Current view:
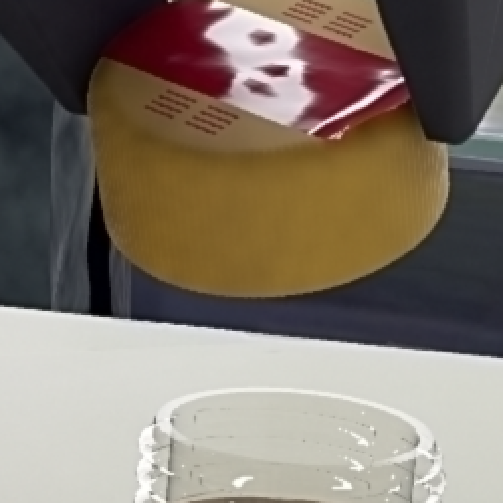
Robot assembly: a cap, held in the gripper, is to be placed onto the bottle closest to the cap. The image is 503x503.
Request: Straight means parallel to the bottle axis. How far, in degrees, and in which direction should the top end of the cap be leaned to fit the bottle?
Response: 8.5° to the right
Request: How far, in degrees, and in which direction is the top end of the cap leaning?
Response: 8.5° to the left
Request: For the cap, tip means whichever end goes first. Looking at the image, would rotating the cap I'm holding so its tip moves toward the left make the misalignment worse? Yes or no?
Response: No
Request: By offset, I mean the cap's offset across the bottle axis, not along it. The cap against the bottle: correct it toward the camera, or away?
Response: toward the camera
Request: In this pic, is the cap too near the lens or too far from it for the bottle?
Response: Too far
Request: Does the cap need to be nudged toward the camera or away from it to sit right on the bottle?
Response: Toward it
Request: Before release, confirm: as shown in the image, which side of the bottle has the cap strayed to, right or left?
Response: Left
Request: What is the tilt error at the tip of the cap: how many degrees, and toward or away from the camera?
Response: 24.6° away from the camera
